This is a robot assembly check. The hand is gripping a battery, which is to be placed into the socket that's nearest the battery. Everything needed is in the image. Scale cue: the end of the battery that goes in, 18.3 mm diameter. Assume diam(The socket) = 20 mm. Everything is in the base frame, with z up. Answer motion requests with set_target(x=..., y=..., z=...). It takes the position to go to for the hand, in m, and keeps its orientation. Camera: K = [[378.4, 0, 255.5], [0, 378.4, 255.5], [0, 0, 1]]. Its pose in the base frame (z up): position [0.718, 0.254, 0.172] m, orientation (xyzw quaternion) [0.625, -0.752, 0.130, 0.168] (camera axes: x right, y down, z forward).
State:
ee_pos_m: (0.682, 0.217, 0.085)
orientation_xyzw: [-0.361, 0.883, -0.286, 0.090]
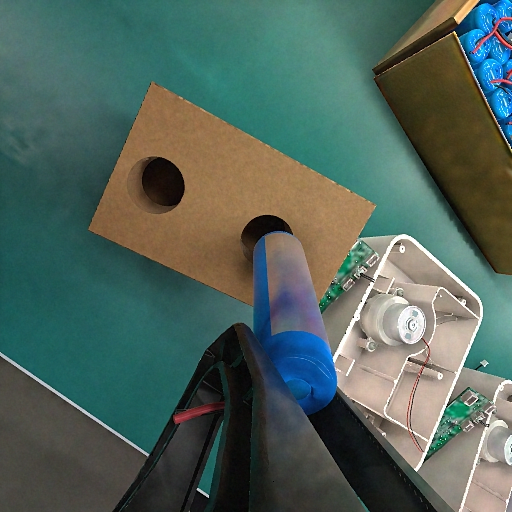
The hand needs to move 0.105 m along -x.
set_target(x=0.577, y=0.217, z=0.085)
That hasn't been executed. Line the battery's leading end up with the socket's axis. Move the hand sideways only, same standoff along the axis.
set_target(x=0.686, y=0.220, z=0.084)
